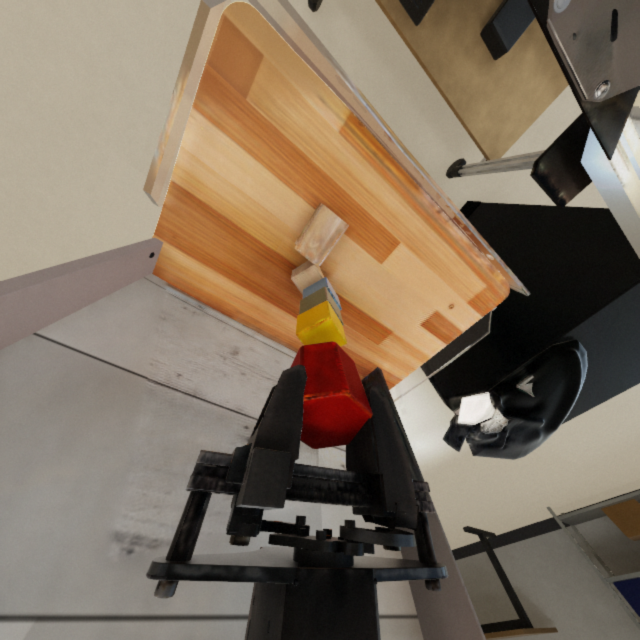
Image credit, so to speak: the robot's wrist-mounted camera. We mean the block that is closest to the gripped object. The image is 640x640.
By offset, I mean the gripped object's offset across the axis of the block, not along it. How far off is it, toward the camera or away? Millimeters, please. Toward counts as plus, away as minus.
-2.1 mm
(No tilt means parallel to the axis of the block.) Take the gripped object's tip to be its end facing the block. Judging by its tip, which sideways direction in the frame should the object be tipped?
Right
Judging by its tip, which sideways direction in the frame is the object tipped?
Left
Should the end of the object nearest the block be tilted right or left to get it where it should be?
right
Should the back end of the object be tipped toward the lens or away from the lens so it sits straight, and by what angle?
Away from the lens, 3.4°
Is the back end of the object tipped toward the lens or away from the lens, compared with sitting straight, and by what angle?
Toward the lens, 3.4°
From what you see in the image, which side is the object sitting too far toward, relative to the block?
The left
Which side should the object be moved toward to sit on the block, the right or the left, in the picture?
right
